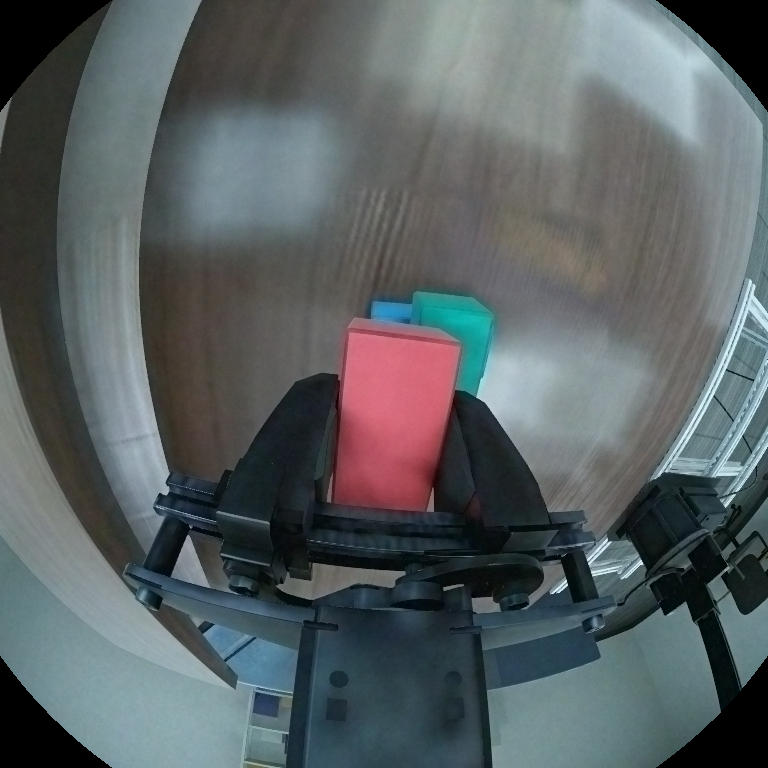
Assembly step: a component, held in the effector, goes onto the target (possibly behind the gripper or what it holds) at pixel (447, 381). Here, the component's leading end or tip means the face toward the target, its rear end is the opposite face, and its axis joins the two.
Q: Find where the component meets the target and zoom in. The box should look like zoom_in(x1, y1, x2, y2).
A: zoom_in(240, 190, 580, 530)
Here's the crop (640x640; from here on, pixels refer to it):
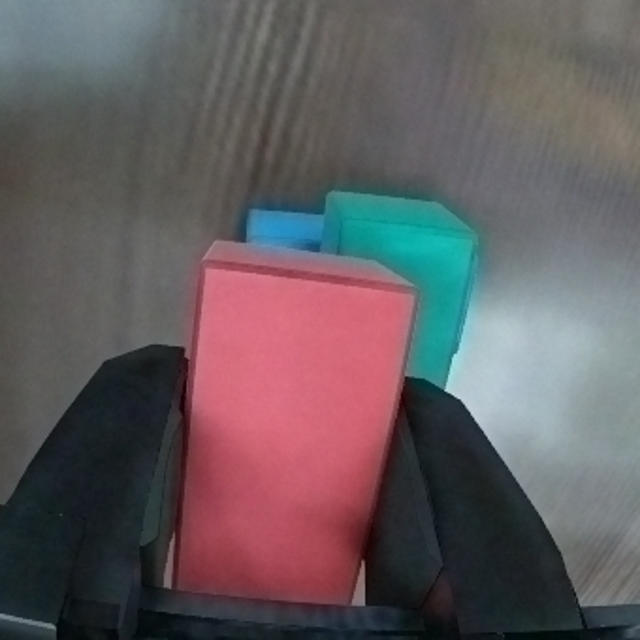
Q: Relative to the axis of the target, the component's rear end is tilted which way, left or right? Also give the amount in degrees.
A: Right, 3 degrees
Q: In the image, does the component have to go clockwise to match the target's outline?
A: No.
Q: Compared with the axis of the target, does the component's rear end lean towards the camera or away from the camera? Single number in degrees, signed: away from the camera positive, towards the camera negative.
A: -11
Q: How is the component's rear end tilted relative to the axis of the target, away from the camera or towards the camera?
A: Towards
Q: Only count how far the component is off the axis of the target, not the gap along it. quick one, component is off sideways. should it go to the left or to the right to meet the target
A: to the right
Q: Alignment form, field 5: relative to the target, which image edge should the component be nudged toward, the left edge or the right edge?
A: Right edge
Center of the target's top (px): x=390, y=361
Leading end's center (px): x=273, y=413
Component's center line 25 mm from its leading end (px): x=278, y=475
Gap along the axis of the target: 20.2 mm
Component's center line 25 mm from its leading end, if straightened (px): x=278, y=502
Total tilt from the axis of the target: 11 degrees
